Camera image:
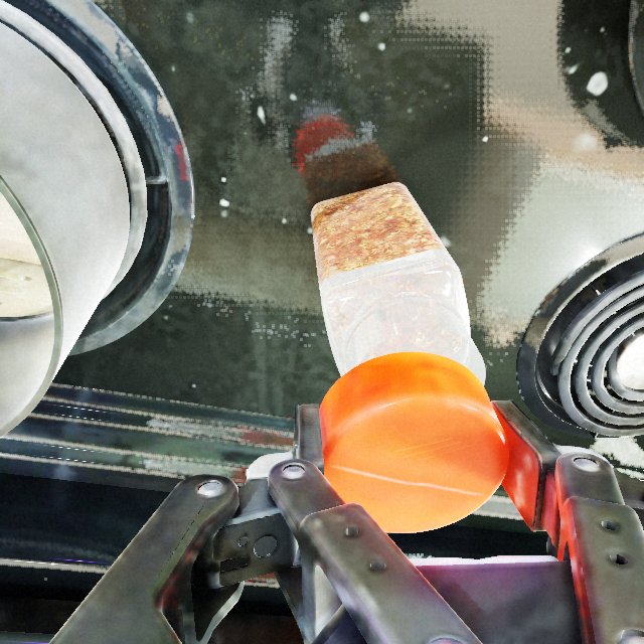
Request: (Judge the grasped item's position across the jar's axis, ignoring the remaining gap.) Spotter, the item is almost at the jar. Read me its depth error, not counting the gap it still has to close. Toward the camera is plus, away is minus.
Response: +8.7 mm
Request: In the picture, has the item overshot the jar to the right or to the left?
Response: It has overshot to the left.
